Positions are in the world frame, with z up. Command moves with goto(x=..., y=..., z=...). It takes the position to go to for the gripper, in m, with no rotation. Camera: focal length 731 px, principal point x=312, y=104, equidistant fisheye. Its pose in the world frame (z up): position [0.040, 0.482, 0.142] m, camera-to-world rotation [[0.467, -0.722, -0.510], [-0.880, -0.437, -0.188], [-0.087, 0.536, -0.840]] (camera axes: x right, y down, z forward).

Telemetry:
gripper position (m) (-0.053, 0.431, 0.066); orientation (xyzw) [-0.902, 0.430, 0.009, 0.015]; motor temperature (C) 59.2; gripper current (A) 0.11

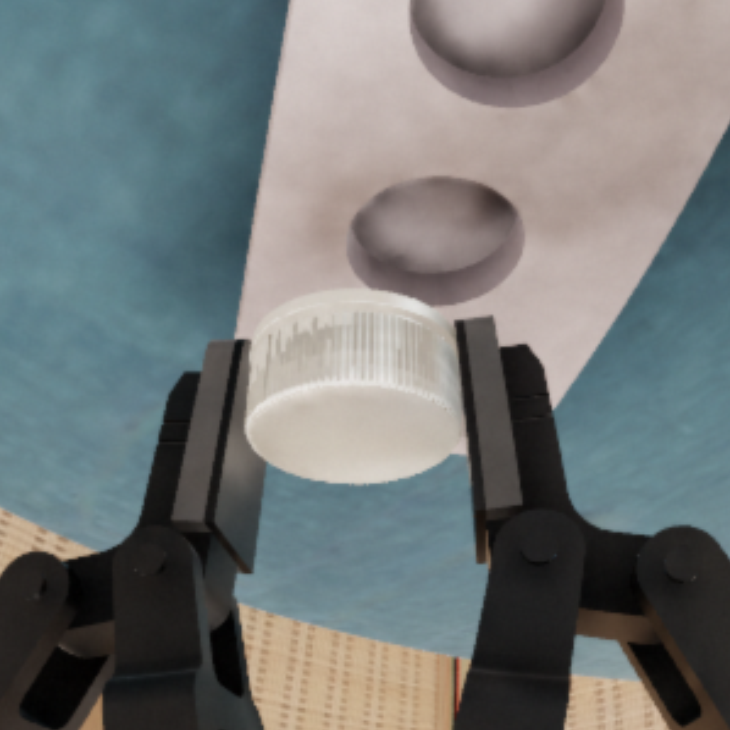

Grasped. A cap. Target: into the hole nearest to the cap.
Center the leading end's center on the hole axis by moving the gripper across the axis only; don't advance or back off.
goto(x=-0.047, y=0.417, z=0.066)
